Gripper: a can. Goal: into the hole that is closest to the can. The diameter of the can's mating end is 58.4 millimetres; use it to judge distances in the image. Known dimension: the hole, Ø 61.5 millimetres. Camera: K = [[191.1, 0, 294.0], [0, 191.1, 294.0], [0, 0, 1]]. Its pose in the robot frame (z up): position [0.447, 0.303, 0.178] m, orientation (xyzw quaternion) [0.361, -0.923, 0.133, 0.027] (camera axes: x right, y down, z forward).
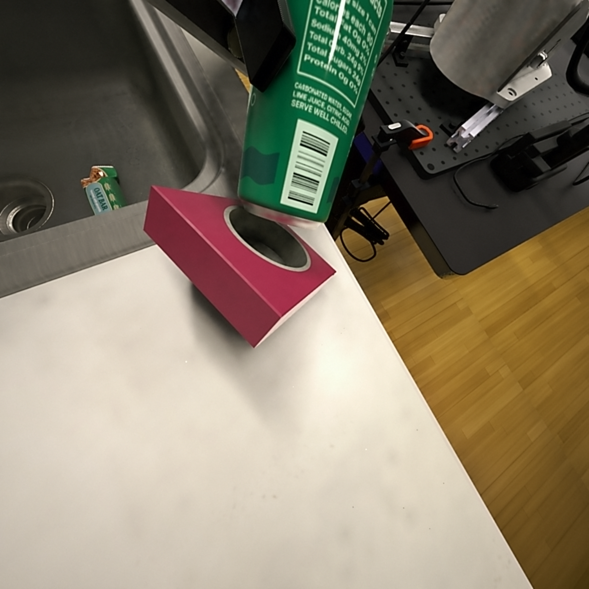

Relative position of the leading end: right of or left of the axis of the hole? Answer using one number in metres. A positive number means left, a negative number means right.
0.001

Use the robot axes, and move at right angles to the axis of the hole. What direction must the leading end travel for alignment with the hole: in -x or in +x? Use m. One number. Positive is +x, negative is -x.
-0.001

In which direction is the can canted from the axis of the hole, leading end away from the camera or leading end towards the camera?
towards

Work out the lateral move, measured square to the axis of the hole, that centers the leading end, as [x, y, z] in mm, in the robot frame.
[-0.7, -0.5, -0.4]

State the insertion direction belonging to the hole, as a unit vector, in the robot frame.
[0.00, 0.68, -0.73]

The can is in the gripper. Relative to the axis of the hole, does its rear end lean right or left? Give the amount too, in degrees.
19.6° left

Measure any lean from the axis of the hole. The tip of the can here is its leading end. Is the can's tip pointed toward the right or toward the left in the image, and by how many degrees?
Toward the right, 19.6°
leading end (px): (281, 219)
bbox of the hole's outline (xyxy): [228, 208, 307, 267]
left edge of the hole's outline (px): (232, 209)
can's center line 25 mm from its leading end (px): (290, 176)
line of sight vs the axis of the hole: 68.1°
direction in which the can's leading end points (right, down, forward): [-0.26, 0.87, 0.42]
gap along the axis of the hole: 0.014 m
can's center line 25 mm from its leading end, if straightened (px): (303, 183)
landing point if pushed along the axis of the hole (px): (270, 236)
